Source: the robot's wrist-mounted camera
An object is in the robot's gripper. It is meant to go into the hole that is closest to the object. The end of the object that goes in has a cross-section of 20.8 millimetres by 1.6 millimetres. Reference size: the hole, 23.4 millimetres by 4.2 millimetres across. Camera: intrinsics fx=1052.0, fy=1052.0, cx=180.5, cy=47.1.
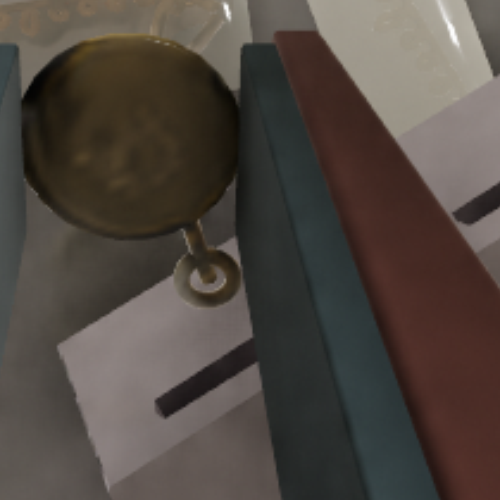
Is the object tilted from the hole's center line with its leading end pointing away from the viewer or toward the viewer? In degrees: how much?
4° away

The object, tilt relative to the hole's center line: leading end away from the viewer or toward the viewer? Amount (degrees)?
4° away

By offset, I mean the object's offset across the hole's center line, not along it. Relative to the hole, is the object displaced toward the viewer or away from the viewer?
Toward the viewer

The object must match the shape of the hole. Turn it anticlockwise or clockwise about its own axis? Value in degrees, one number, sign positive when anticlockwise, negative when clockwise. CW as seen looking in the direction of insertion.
17

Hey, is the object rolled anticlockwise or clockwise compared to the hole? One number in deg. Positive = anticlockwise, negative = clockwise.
-17
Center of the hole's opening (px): (250, 351)
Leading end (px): (221, 304)
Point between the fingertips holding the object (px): (130, 147)
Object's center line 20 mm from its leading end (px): (134, 147)
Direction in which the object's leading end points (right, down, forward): [0.42, 0.82, 0.38]
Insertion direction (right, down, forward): [0.43, 0.84, 0.32]
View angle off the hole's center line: 56°
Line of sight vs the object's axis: 54°
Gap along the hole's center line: 8.5 mm
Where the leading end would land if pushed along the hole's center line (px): (256, 367)
